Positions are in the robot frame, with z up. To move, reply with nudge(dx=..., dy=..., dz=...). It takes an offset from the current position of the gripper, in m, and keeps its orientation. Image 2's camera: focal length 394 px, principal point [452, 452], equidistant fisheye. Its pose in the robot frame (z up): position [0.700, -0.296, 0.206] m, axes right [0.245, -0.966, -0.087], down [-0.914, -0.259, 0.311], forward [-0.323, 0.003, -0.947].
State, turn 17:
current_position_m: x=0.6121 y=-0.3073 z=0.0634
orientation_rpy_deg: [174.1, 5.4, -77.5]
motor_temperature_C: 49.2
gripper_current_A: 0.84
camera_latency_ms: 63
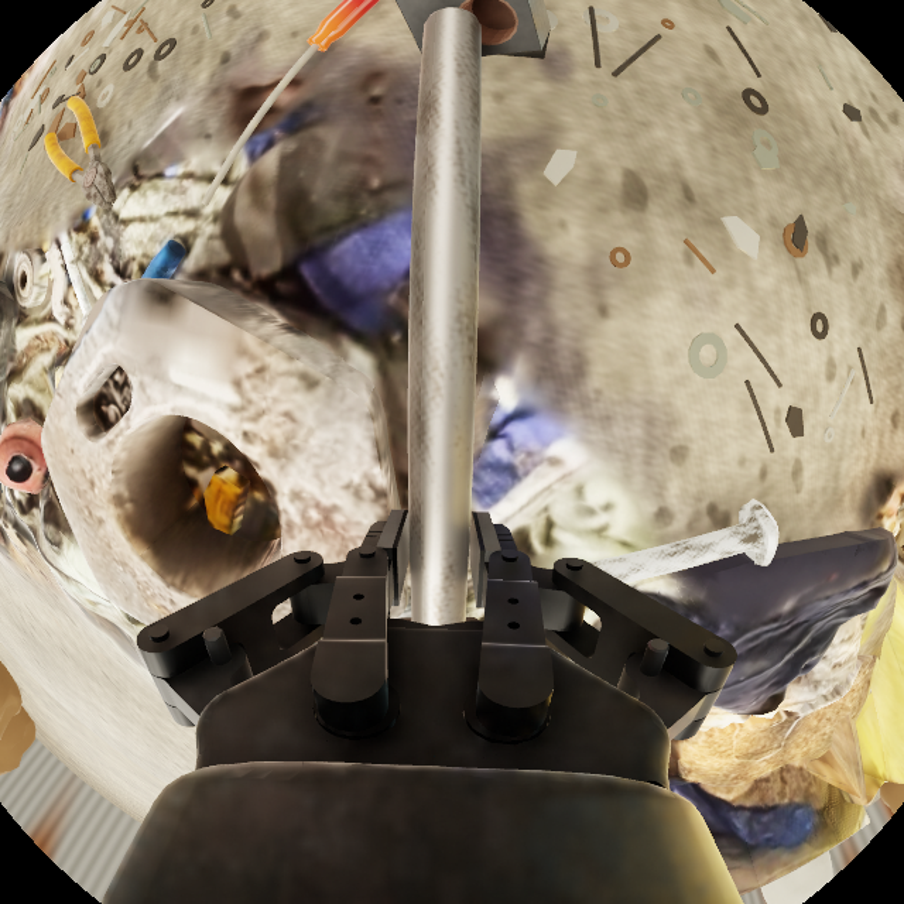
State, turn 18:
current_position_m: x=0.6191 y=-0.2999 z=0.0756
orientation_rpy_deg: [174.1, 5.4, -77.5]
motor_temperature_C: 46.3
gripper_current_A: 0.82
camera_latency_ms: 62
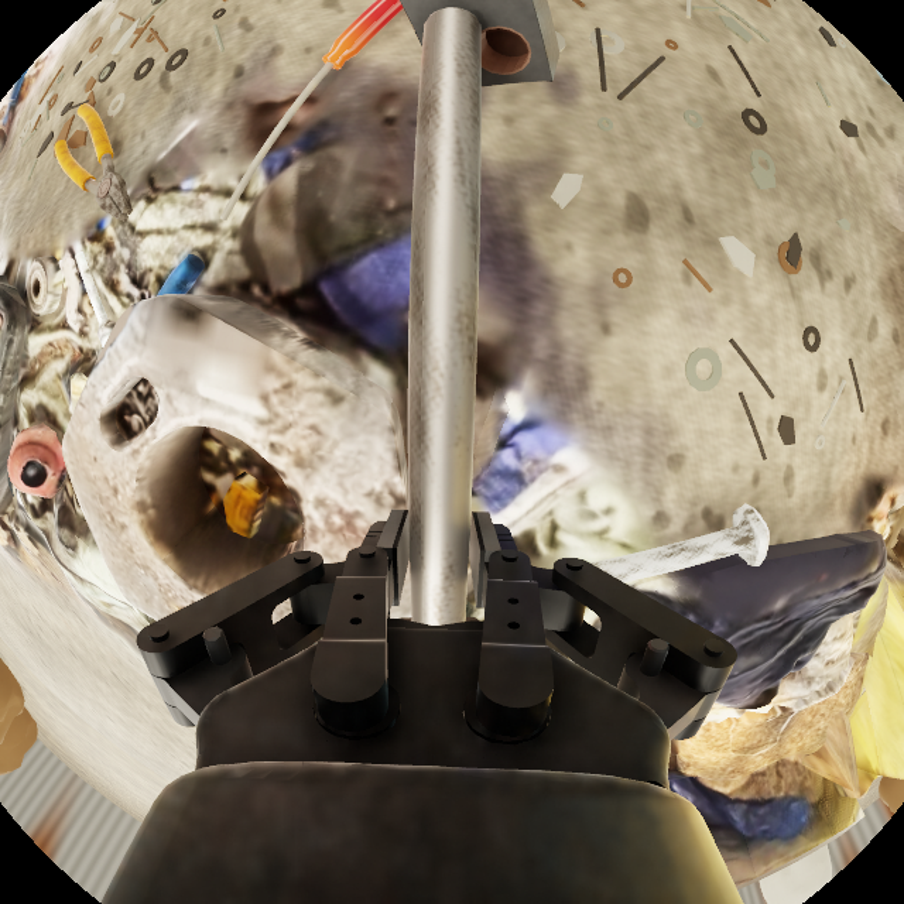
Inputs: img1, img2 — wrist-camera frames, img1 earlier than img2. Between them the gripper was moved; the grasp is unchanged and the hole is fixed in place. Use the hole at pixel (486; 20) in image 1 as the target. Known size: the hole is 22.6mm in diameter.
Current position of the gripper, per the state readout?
x=0.6191 y=-0.2999 z=0.0756
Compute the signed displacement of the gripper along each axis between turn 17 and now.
x=0.0070 y=0.0074 z=0.0122
